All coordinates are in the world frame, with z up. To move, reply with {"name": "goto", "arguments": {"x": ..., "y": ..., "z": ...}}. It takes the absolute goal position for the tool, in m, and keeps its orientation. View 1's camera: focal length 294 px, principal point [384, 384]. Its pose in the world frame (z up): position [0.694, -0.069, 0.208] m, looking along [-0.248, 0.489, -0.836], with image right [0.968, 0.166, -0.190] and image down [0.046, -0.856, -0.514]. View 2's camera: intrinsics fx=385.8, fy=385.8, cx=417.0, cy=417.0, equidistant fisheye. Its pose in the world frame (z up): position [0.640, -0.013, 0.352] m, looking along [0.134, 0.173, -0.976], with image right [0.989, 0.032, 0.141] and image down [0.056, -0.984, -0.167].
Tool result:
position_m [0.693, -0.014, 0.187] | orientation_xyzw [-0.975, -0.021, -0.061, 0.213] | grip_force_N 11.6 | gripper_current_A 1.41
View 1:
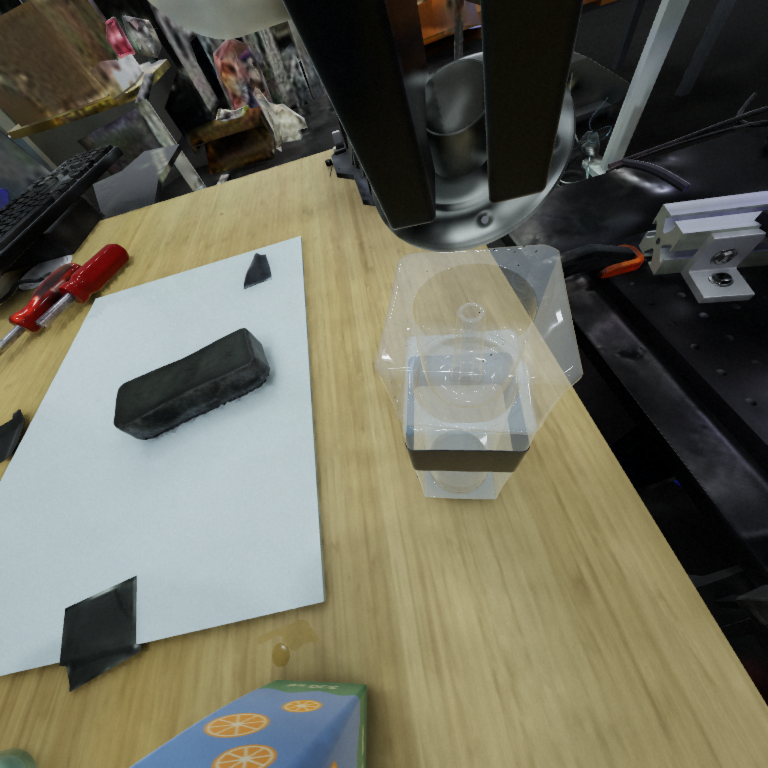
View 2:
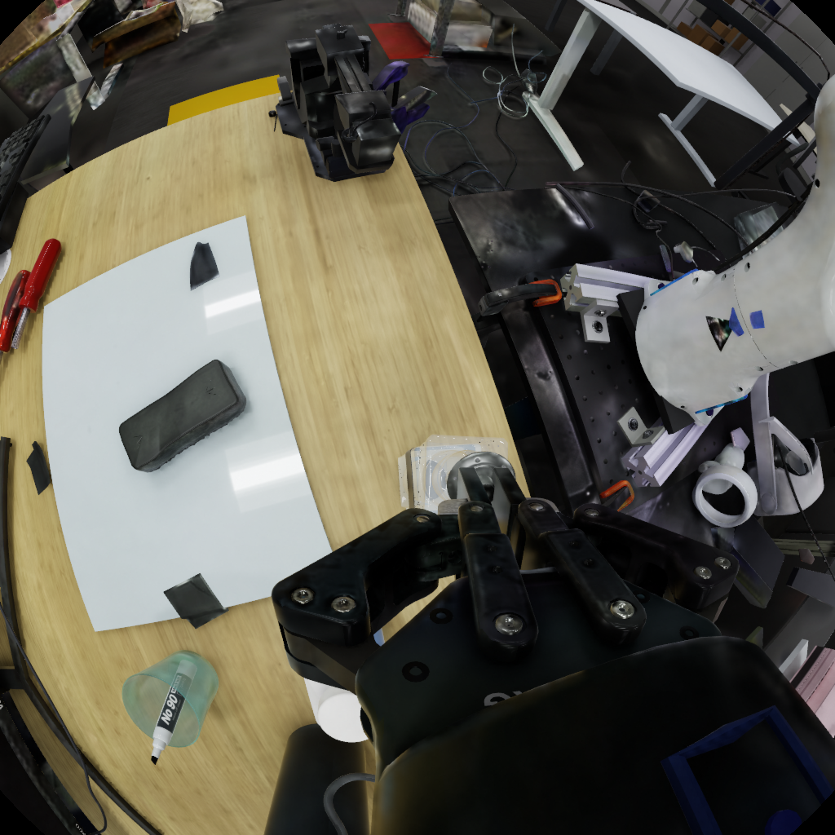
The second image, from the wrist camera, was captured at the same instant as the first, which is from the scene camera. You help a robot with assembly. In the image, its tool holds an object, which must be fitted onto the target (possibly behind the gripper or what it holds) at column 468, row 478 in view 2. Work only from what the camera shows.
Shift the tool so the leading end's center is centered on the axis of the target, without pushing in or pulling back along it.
{"name": "goto", "arguments": {"x": 0.697, "y": -0.011, "z": 0.187}}
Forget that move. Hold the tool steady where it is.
{"name": "goto", "arguments": {"x": 0.693, "y": -0.014, "z": 0.187}}
